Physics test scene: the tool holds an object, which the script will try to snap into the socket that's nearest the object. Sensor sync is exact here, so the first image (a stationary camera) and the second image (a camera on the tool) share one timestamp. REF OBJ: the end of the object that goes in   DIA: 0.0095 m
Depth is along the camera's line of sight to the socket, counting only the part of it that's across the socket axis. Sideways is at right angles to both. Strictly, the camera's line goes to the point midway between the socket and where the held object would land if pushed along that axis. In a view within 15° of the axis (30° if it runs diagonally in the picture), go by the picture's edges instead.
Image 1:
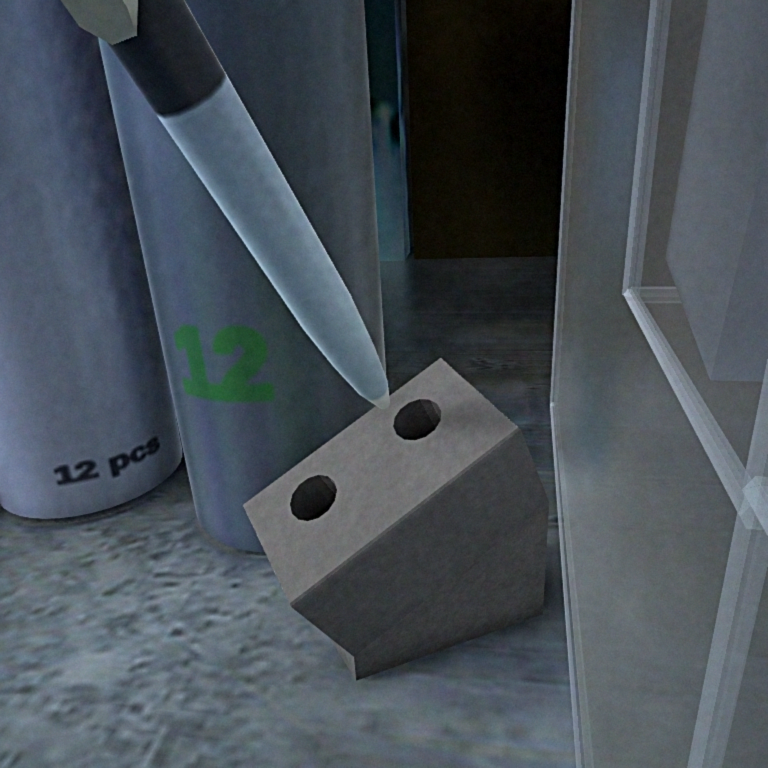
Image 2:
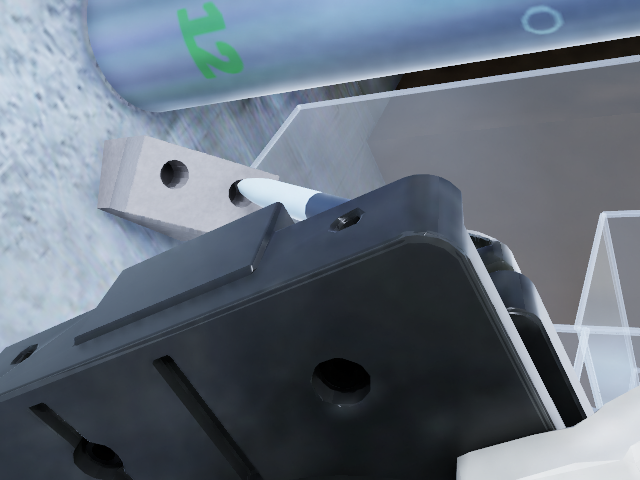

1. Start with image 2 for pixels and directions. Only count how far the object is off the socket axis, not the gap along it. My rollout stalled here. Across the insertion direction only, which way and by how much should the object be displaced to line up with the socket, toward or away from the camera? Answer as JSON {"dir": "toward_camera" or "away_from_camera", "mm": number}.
{"dir": "away_from_camera", "mm": 4}
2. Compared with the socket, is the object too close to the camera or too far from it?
Too close
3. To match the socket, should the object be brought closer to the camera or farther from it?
Farther
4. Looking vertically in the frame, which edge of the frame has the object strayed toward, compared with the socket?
The top edge
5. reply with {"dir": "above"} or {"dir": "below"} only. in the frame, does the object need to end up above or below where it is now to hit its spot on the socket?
{"dir": "below"}
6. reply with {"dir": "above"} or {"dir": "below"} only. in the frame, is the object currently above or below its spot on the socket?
{"dir": "above"}
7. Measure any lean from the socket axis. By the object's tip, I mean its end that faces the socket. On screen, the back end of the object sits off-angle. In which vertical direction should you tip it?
Up
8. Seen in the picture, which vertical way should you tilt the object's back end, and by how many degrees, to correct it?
Up, 4°
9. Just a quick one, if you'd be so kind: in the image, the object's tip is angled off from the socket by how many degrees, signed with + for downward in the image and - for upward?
-4°
